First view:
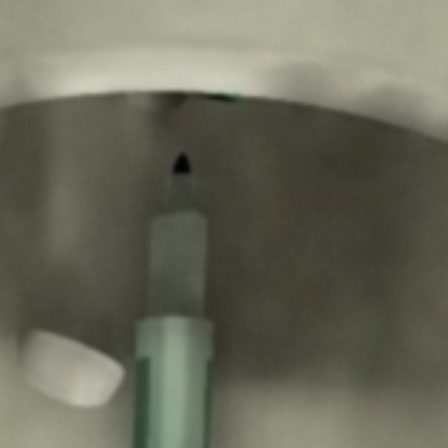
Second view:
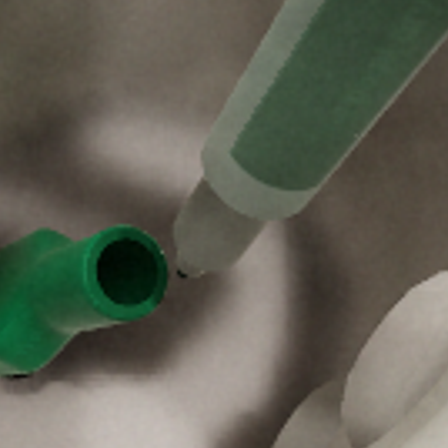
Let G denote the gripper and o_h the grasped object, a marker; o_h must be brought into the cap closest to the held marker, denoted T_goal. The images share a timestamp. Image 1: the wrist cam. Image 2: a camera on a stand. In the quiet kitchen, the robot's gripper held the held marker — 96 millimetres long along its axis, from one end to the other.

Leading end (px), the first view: (182, 153)
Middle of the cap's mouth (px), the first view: (200, 91)
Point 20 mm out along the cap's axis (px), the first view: (155, 256)
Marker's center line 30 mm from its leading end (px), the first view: (172, 390)
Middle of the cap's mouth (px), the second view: (127, 272)
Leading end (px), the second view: (182, 274)
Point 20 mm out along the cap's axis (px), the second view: (221, 242)
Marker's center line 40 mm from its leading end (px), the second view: (357, 26)
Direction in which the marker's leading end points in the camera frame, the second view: [-0.26, 0.52, 0.82]
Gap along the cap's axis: 7.1 mm
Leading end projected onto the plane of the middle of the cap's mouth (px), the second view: (151, 283)
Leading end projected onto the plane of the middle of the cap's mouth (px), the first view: (198, 94)
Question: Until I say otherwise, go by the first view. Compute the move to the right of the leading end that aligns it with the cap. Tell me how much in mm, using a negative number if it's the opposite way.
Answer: 0.1
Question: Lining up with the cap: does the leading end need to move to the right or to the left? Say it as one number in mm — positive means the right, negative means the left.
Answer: 0.1
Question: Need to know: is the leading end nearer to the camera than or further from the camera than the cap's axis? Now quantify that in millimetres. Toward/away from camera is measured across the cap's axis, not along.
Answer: Further, 2.9 mm
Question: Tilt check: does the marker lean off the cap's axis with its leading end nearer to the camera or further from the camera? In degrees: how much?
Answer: Further, 13.9°
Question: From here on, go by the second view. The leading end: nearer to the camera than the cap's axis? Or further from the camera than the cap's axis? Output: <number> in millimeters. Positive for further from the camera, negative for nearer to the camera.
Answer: 2.3
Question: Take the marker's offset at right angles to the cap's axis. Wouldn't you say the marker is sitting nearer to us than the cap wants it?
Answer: No
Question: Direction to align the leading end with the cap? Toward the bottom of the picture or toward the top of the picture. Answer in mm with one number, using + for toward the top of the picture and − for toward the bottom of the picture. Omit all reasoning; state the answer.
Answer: 1.8
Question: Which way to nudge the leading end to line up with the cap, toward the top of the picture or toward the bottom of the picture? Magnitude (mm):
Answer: Up, 1.8 mm
